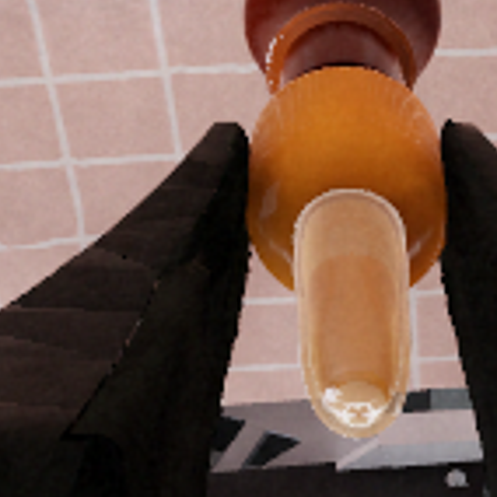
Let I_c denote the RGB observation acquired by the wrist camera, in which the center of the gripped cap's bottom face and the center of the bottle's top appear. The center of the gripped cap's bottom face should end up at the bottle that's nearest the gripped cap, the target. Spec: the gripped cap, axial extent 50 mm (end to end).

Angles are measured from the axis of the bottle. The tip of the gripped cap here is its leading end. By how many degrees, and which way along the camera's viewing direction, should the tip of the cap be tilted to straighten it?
3.6° toward the camera
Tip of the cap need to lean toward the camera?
Yes
